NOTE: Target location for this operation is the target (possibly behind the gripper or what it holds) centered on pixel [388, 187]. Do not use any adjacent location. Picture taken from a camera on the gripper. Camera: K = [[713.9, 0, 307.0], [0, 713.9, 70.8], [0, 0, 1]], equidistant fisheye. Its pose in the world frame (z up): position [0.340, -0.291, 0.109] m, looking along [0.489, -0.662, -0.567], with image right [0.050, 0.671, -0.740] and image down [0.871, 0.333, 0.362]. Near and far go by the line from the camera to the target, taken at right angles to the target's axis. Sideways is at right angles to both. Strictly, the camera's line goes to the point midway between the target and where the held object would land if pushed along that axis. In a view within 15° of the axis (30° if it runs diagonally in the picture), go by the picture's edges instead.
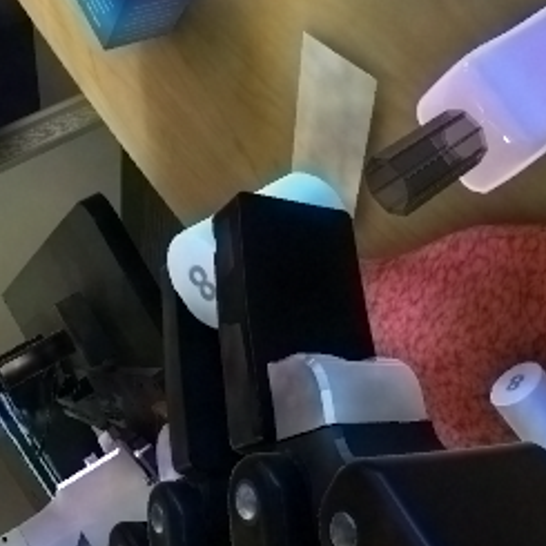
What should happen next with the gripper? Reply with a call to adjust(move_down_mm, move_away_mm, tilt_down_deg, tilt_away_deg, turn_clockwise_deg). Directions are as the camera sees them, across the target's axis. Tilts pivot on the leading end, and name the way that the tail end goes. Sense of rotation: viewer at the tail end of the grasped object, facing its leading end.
adjust(3.2, 0.1, 0, 15, 0)
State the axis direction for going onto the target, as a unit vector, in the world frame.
[0.00, 0.00, -1.00]
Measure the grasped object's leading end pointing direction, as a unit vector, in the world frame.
[0.20, -0.17, -0.96]
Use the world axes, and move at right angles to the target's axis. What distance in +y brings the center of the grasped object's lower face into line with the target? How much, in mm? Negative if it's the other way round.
2.3
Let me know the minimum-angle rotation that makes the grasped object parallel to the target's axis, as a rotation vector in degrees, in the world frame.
[10, 12, 0]
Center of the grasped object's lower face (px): (310, 218)
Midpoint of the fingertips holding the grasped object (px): (247, 241)
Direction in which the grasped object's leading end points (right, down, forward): [0.61, -0.23, 0.76]
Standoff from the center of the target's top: 18.5 mm
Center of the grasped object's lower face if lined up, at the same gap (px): (319, 233)
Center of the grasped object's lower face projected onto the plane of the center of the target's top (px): (379, 173)
